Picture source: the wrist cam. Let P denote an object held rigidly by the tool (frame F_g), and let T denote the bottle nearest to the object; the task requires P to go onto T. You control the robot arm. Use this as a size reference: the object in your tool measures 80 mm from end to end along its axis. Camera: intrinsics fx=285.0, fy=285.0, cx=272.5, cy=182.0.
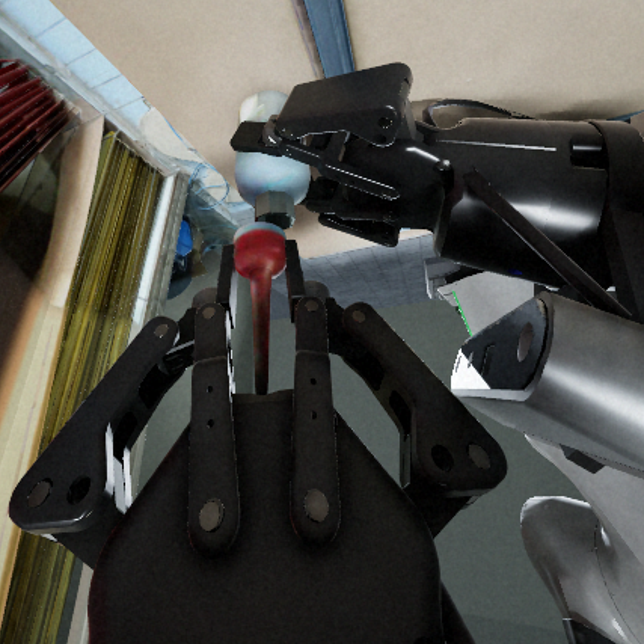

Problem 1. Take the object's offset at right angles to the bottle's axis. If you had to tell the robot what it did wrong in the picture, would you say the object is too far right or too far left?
I'd say it's too far left.
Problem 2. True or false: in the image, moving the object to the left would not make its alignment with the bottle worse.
False
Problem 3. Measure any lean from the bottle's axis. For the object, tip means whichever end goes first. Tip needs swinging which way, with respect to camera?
Toward the camera.
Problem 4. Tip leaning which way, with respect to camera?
Away from the camera.
